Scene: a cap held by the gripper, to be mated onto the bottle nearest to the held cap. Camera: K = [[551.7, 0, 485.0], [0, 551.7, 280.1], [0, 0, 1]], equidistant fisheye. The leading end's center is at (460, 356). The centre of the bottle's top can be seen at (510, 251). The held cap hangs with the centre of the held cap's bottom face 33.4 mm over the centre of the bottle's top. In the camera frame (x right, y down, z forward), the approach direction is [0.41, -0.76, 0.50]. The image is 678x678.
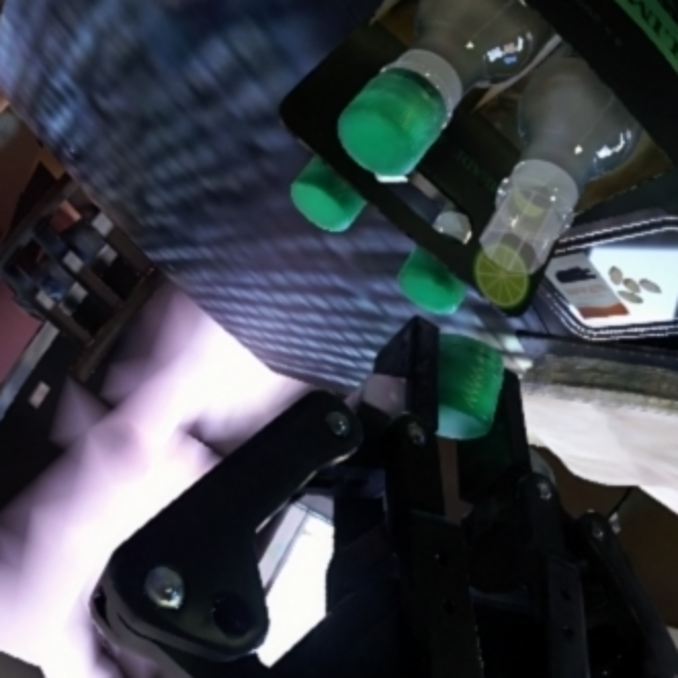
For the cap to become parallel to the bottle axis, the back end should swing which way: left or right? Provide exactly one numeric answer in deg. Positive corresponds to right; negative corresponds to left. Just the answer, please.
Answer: -11.0
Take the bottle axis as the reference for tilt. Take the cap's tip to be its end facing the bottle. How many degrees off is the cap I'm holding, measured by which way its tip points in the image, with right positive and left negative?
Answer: -11.0°
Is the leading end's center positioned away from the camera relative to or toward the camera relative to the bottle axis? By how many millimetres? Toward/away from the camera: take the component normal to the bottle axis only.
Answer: away, 9.8 mm
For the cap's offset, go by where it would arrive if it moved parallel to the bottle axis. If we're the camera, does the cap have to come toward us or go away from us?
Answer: toward us
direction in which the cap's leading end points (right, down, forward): [0.20, -0.78, 0.59]
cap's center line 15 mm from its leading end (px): (448, 403)
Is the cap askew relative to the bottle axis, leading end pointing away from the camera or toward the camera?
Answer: away
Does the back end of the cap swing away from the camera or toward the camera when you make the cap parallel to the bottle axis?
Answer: away
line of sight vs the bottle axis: 56.1 degrees
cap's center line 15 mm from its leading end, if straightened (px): (437, 401)
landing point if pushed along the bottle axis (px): (506, 269)
